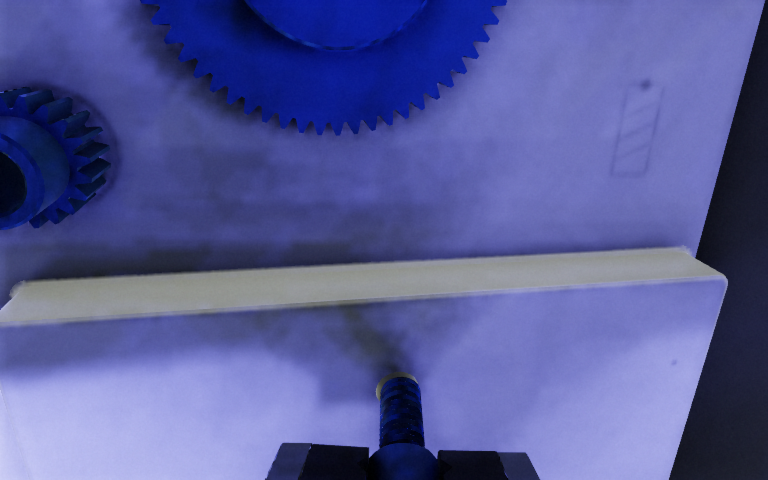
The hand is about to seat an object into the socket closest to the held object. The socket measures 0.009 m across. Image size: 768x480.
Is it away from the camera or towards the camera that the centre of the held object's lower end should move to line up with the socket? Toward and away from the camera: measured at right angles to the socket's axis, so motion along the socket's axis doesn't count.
away

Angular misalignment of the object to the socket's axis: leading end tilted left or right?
right

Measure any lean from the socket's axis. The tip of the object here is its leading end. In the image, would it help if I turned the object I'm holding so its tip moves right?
No

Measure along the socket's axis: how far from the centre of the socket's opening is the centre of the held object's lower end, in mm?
3.6 mm

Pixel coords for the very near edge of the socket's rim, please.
(392, 373)

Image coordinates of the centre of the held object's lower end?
(400, 390)

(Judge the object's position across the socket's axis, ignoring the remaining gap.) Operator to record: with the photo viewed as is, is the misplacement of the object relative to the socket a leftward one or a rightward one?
Rightward

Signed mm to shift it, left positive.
0.6 mm

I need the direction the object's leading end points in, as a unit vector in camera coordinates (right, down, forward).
[0.02, -0.40, 0.91]

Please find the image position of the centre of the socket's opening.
(397, 389)

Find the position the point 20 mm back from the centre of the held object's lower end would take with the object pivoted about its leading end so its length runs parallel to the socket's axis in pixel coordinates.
(423, 466)

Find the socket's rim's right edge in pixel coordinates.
(417, 383)

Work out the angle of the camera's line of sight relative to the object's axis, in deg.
40.2 deg
